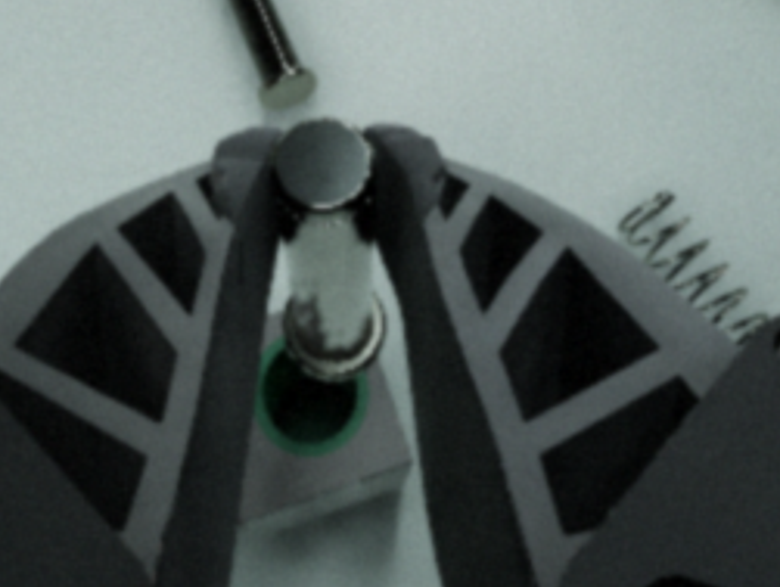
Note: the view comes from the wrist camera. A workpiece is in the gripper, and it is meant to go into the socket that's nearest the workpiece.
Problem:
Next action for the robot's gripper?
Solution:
Tilt the workpiece's upper end 4° down in the image, pivoting on its leading end. Move the workpiece 5 mm left and 4 mm down in the image. Then guide it straight in.

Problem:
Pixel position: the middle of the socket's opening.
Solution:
(309, 389)

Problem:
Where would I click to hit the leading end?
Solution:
(334, 326)

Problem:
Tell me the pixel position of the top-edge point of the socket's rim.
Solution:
(309, 339)

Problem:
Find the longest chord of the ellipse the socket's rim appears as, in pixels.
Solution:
105 px

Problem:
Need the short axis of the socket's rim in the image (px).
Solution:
95 px

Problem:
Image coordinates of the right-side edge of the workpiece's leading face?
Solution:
(385, 326)

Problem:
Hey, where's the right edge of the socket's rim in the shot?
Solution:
(357, 389)

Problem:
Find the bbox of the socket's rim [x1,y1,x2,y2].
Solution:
[261, 339, 357, 443]

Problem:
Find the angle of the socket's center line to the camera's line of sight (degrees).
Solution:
10°

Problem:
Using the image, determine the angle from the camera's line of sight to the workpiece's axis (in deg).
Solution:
17°

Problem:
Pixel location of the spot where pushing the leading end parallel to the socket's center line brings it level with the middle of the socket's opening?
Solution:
(336, 368)
